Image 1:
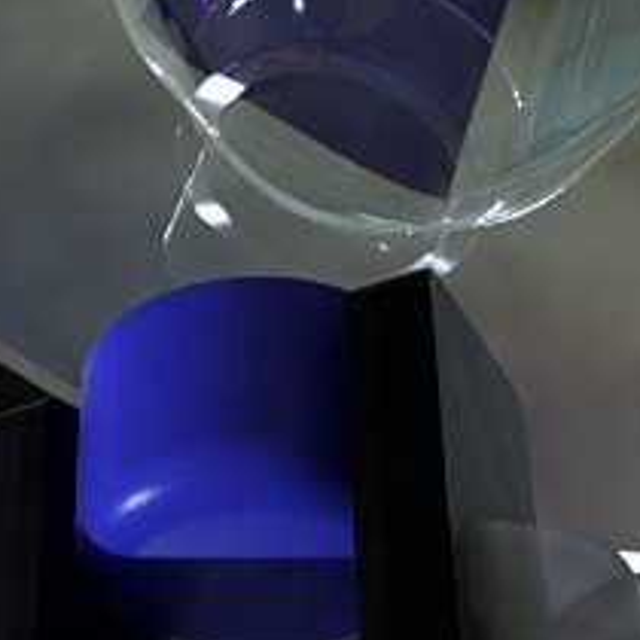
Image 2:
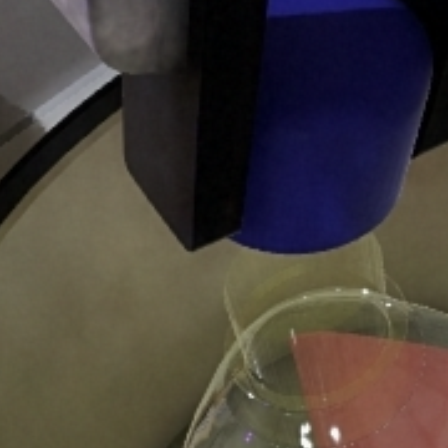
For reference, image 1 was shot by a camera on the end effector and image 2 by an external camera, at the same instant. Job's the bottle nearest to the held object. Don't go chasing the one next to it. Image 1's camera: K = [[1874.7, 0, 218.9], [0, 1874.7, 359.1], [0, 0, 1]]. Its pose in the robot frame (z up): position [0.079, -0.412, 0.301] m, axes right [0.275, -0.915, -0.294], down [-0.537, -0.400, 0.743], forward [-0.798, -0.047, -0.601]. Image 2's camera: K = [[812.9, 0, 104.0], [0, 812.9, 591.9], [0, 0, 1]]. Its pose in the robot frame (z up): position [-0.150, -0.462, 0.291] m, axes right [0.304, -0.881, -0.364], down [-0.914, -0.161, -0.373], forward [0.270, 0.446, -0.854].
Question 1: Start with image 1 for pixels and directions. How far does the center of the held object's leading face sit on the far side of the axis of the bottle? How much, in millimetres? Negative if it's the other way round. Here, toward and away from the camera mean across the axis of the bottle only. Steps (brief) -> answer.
Image 1: leading end at (259, 387), bottle at (290, 281)
Image 2: leading end at (292, 173), bottle at (300, 275)
Let g be the gap along the axis, d the offset away from image 1's camera, and s the offset to the right in image 1
s ≈ 0.8 mm
In image 1 it looks 9.7 mm out along the axis: 0.77 g + 0.64 d = 9.7
In image 2 it looks 13.9 mm out along the axis: 0.69 g - 0.69 d - 0.22 s = 13.9
Solving: g = 16.1 mm, d = -4.3 mm
Answer: -4.3
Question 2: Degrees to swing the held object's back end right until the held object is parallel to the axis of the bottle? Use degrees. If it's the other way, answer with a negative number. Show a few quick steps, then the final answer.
Leading end at (259, 387)
20 mm back along its center line: (260, 583)
If it were straight, that would be at (191, 571)
The difference has a component of 68.7 px right
At about 12.24 px/mm, that's 68.7 / 12.24 = 5.6 mm
Its back end leans asin(5.6 / 20) = 16° that way, so its leading end points left
Answer: -16
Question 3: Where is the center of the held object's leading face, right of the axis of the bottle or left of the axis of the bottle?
Right
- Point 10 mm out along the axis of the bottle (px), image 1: (260, 359)
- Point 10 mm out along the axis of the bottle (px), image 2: (289, 228)
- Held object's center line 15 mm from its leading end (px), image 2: (307, 75)
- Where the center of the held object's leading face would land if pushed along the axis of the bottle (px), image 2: (309, 254)
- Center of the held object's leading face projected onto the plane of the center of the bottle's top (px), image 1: (308, 257)
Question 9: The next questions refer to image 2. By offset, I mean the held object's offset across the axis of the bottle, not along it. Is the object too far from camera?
Yes
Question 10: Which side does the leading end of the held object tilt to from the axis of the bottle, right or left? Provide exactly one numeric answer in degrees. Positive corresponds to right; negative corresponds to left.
-16
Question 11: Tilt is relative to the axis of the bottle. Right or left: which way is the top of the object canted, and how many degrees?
Right, 16 degrees
